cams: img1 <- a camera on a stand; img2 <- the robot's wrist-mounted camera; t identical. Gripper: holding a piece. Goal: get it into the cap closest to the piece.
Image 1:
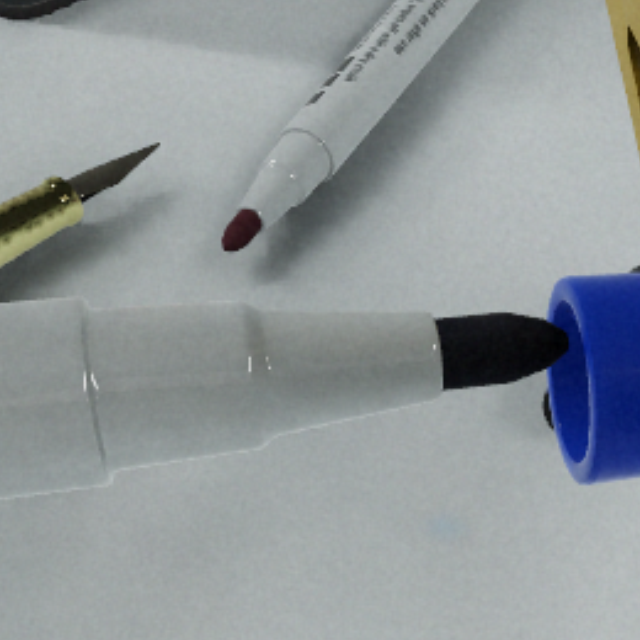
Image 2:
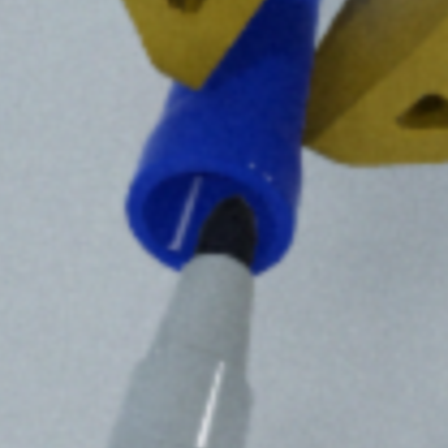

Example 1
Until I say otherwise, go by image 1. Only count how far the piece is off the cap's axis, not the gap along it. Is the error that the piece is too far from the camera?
No
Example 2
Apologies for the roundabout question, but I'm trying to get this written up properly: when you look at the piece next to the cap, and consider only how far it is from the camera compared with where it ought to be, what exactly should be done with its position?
Move it farther from the camera
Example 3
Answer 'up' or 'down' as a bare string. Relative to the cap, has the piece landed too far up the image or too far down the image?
up
